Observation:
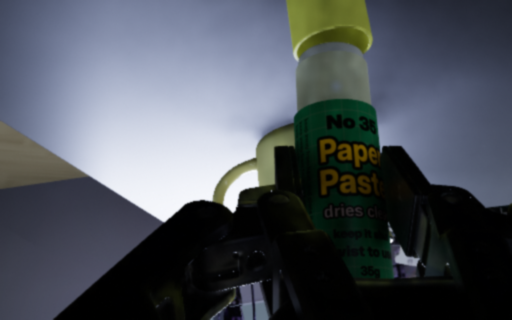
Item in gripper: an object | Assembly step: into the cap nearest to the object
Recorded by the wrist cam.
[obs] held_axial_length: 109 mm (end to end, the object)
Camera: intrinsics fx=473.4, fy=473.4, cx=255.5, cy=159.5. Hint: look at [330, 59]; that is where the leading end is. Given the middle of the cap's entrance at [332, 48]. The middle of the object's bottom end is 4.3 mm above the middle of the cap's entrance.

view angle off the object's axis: 58 degrees
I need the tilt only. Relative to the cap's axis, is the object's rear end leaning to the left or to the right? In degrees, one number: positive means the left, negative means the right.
5
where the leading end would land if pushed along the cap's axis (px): [328, 49]
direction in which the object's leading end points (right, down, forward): [-0.01, -0.94, 0.34]
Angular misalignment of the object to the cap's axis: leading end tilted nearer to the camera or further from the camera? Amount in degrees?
4 degrees further
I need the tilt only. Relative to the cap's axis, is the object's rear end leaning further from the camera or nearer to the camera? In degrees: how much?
4 degrees nearer
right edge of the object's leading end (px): [363, 54]
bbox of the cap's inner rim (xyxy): [297, 27, 369, 66]
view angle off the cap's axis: 61 degrees
